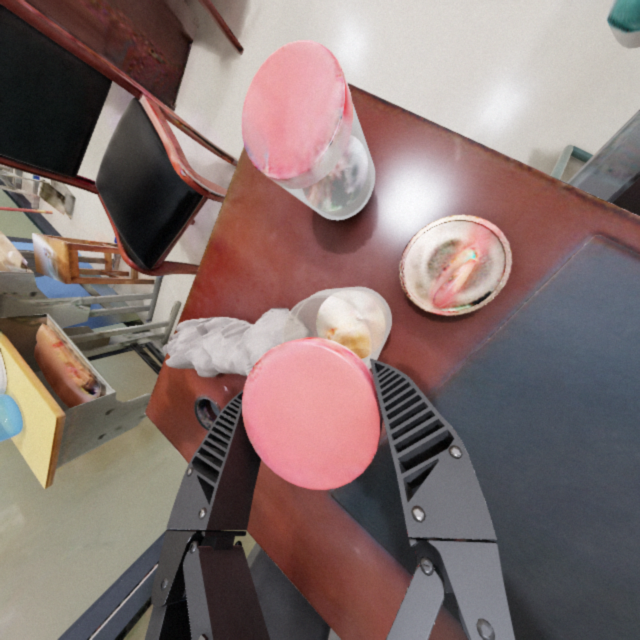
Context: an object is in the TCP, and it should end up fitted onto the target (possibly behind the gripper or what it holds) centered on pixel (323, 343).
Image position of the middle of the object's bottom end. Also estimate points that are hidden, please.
x=314, y=403

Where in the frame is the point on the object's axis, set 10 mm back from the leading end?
x=307, y=410

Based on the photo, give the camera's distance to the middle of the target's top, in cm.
15.1 cm

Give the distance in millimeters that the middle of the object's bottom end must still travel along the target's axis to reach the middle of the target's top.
31.6 mm

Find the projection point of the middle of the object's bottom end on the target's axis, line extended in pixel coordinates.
x=301, y=358

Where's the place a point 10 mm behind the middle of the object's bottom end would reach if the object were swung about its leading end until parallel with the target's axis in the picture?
x=306, y=413

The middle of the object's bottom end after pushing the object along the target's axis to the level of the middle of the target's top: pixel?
x=333, y=380

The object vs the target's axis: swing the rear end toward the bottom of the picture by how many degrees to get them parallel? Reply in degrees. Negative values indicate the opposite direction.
8

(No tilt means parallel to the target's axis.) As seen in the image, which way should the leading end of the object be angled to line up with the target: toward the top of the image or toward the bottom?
top

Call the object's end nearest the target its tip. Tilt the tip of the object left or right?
Right

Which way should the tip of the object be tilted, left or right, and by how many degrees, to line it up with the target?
Right, 4 degrees

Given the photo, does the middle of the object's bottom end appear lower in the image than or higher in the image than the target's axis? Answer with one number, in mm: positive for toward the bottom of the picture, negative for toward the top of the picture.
24.8

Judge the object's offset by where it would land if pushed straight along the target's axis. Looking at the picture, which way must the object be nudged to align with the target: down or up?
Up
